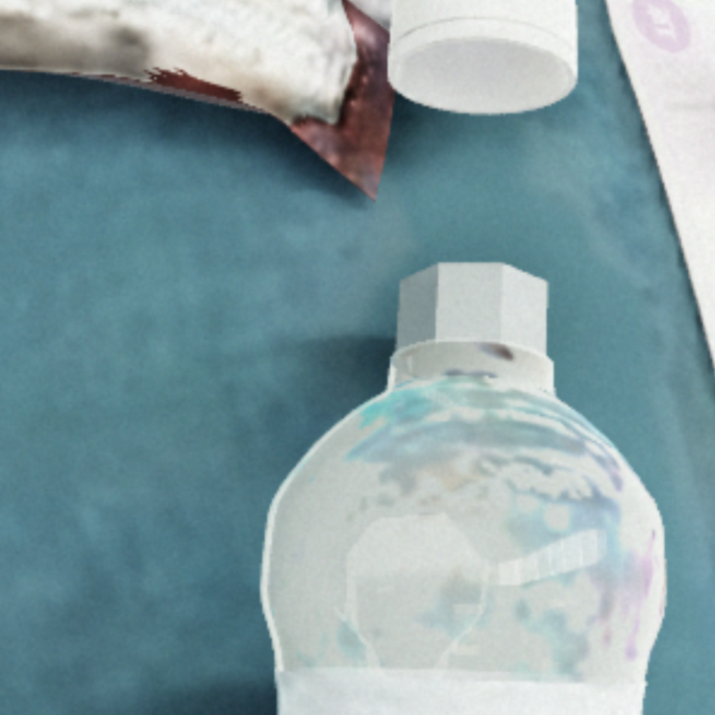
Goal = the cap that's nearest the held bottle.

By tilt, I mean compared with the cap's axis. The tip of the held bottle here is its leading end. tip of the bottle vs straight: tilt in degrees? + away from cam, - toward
+10°

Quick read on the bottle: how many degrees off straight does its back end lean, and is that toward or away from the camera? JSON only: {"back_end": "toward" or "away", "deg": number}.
{"back_end": "toward", "deg": 10}

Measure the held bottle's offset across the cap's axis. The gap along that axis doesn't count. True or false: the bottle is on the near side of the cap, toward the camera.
False

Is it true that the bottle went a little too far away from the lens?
Yes

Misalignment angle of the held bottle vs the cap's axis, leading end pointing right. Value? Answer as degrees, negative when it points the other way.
0
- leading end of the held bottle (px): [474, 291]
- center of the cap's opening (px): [481, 78]
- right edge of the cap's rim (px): [567, 83]
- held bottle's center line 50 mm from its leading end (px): [463, 596]
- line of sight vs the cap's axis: 64°

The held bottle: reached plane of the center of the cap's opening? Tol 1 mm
no
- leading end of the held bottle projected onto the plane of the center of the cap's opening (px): [481, 96]
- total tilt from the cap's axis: 10°
